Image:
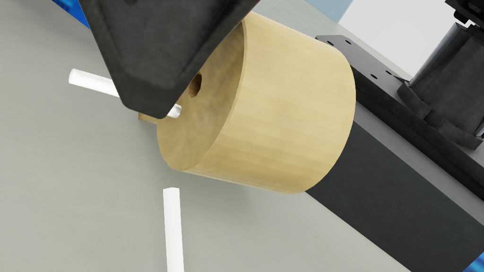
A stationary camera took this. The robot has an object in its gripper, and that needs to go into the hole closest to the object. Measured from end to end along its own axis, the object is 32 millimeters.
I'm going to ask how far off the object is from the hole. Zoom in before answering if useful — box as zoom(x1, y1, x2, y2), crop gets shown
zoom(80, 30, 250, 200)
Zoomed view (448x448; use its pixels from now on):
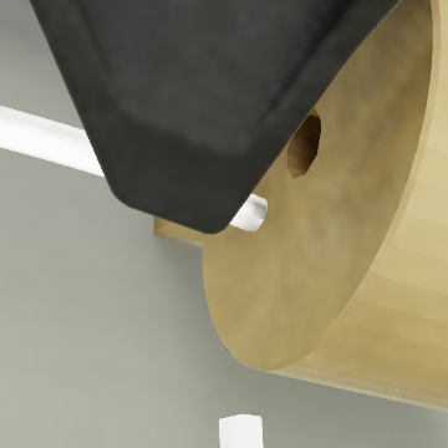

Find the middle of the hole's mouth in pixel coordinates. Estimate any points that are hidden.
[303, 142]

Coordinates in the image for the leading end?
[260, 216]

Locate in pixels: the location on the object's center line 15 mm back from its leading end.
[133, 172]

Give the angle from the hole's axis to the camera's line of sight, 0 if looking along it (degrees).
65

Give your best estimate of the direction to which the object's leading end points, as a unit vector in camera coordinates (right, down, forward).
[0.82, 0.28, 0.51]

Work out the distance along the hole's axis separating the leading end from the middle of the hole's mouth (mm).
5

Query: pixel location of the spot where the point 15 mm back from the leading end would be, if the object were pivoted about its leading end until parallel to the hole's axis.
[132, 179]

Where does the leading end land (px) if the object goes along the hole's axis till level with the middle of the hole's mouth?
[298, 227]

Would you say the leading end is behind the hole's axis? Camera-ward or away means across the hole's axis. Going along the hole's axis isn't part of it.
no

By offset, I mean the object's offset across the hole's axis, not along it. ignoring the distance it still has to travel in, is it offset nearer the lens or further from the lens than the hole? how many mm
nearer the lens, 5 mm

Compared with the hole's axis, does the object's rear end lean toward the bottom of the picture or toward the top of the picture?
up
